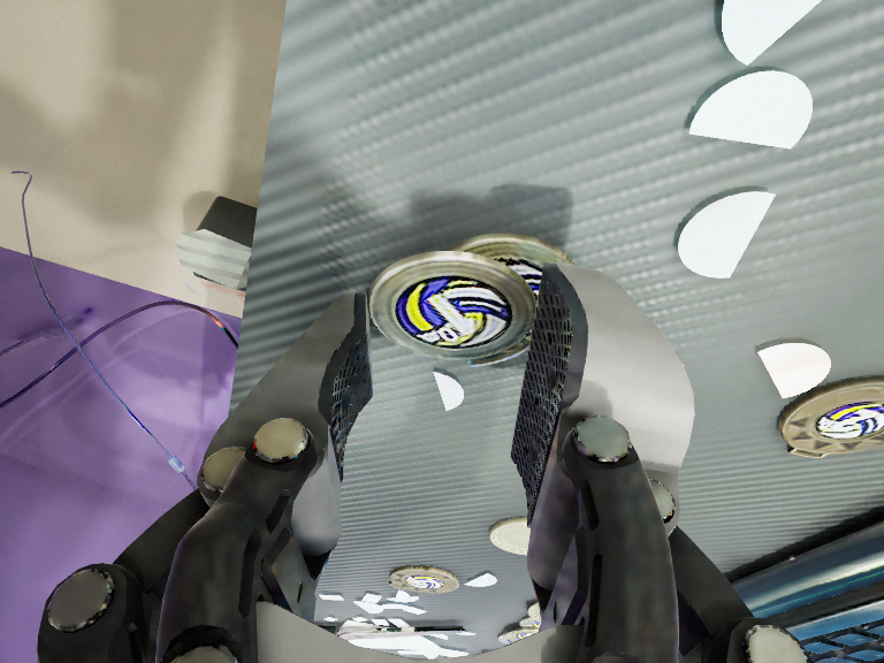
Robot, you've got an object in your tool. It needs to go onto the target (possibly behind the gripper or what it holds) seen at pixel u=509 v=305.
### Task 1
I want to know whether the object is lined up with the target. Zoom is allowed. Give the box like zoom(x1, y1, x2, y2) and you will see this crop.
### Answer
zoom(230, 90, 670, 530)
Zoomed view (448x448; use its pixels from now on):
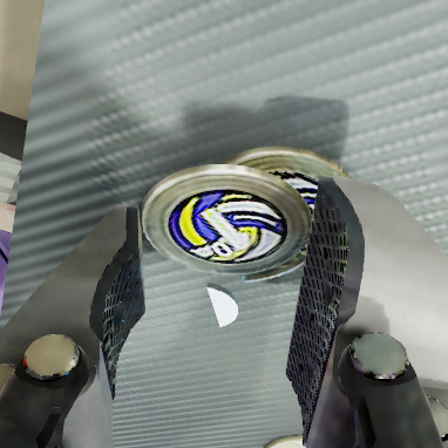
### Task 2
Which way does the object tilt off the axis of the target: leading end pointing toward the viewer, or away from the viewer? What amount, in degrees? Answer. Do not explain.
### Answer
6 degrees toward
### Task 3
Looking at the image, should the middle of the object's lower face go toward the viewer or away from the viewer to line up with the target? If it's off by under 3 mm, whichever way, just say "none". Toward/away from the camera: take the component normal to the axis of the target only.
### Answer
none
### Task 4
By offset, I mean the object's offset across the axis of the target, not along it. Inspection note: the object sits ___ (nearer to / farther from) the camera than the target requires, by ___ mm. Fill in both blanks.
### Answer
Nearer to, 2 mm
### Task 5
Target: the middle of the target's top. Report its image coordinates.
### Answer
(285, 219)
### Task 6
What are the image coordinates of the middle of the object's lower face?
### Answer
(231, 227)
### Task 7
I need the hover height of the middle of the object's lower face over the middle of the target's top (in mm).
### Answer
5
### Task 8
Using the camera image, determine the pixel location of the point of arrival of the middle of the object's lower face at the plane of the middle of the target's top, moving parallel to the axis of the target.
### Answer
(232, 211)
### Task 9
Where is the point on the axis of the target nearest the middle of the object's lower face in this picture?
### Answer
(284, 235)
